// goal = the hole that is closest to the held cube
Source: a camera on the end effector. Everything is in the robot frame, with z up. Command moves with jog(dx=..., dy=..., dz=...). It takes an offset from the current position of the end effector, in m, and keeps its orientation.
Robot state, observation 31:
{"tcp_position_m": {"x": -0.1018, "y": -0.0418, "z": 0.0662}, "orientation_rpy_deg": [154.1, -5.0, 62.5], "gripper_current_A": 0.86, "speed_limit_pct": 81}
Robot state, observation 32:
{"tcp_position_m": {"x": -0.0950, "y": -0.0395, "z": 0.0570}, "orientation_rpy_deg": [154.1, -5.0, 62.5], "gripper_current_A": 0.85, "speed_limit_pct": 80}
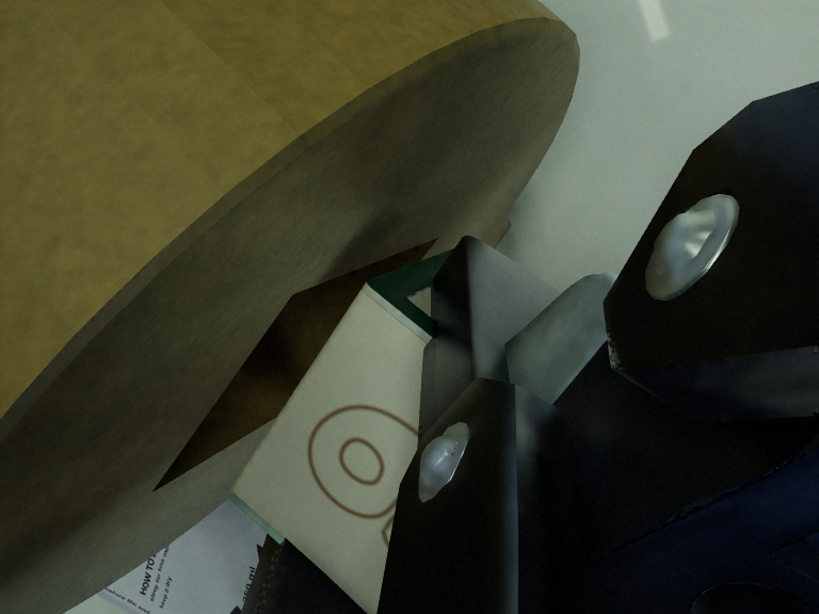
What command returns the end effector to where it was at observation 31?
jog(dx=-0.0068, dy=-0.0023, dz=0.0092)
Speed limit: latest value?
80%
